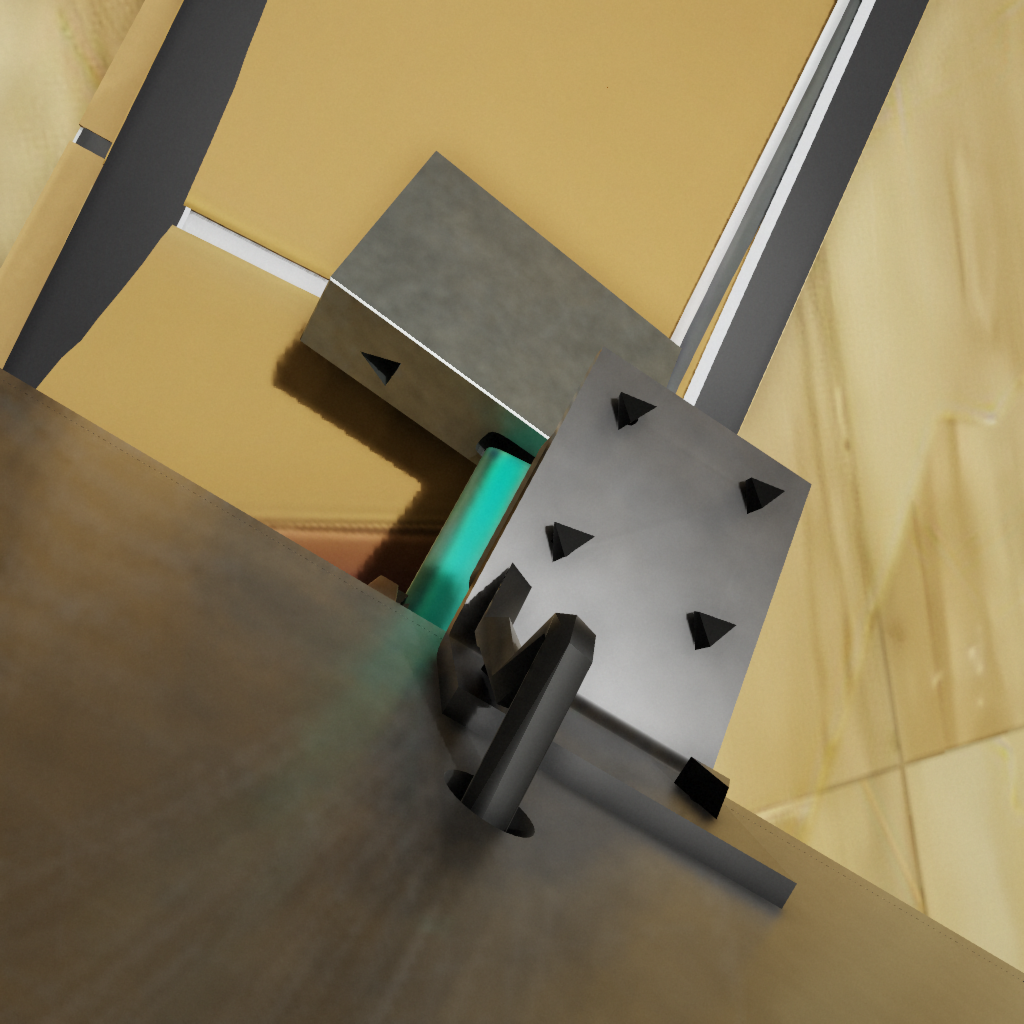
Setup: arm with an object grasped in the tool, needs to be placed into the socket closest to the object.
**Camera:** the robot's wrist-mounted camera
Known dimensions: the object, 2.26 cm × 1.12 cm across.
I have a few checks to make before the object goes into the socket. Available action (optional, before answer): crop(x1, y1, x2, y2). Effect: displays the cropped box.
crop(350, 350, 700, 700)
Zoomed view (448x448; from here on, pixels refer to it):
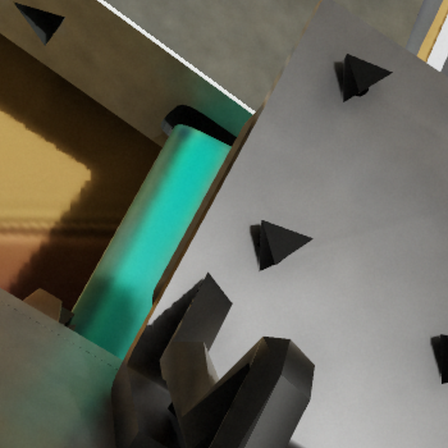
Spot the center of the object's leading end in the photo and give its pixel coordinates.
(226, 156)
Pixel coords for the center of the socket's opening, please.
(218, 149)
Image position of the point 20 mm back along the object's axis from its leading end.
(185, 236)
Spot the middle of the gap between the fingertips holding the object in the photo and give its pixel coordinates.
(98, 424)
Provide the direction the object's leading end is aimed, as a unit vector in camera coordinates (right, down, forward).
[0.37, -0.74, 0.56]
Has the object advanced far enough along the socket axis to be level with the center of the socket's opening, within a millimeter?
Yes
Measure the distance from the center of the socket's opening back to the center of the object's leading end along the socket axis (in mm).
0.2
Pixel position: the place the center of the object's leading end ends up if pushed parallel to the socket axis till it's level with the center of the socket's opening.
(226, 155)
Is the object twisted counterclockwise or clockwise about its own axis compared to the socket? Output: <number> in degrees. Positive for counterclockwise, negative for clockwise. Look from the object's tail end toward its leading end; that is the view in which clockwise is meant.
14
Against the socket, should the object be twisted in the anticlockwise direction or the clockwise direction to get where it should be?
clockwise
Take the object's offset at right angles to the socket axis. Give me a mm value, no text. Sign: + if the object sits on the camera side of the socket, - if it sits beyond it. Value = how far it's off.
-0.8
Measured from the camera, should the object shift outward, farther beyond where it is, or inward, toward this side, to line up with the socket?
Inward
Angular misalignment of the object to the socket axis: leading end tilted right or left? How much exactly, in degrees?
1 degree right
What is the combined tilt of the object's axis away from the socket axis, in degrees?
1
